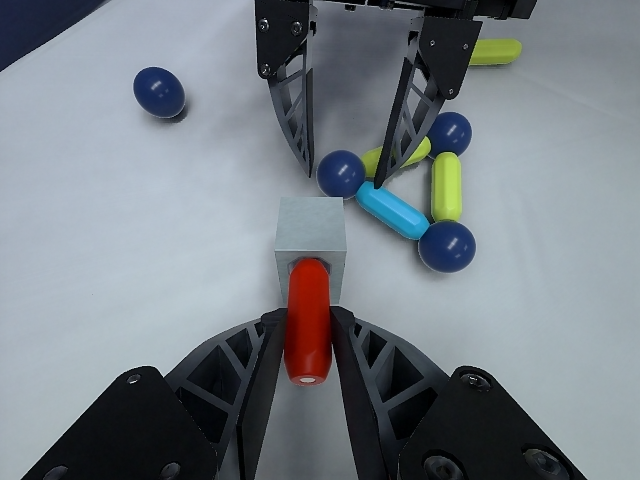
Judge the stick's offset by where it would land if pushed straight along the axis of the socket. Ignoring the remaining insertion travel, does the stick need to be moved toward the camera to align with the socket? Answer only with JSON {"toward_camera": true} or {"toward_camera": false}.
{"toward_camera": false}
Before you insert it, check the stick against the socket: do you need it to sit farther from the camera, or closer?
Farther
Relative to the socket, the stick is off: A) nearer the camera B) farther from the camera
A
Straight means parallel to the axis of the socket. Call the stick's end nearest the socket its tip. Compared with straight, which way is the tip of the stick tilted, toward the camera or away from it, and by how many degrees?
Away from the camera, 3°
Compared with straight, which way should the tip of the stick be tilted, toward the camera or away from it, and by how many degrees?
Toward the camera, 3°
